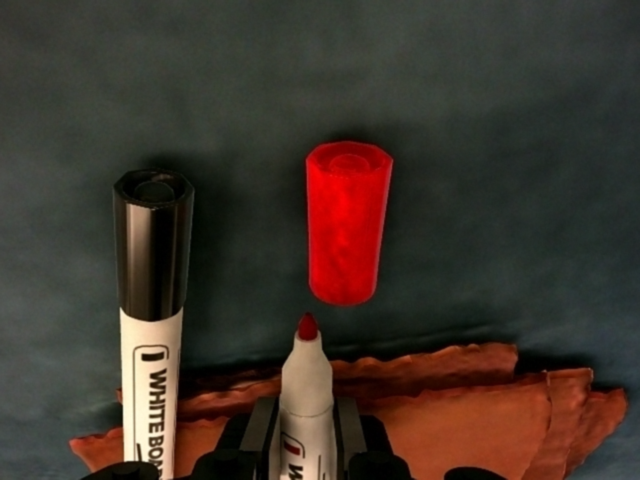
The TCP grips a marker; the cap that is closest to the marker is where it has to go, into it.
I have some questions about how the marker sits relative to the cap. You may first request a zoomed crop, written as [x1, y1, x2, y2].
[220, 230, 430, 440]
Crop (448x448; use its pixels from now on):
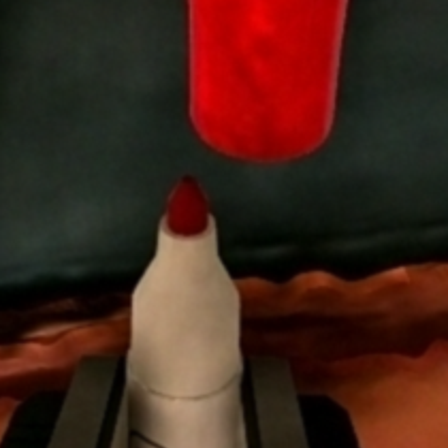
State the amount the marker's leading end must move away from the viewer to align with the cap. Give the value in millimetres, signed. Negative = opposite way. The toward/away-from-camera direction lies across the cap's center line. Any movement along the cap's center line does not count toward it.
-2.4
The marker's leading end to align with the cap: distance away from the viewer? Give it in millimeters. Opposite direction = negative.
-2.4
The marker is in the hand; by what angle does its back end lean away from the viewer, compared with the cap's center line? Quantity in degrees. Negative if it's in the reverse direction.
-7
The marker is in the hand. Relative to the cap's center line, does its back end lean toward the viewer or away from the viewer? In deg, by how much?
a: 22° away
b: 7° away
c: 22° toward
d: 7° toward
d
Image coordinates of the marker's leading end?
(188, 179)
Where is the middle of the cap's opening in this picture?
(261, 117)
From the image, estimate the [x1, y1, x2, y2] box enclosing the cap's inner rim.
[199, 81, 324, 157]
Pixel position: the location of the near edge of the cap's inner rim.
(262, 157)
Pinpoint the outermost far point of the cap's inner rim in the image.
(261, 80)
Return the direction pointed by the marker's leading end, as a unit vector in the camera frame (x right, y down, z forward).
[0.03, -0.90, -0.44]
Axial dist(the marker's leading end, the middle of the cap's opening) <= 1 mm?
no
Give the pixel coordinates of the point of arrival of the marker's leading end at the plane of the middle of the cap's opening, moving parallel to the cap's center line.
(189, 101)
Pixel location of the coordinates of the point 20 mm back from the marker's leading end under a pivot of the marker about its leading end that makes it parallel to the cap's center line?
(187, 305)
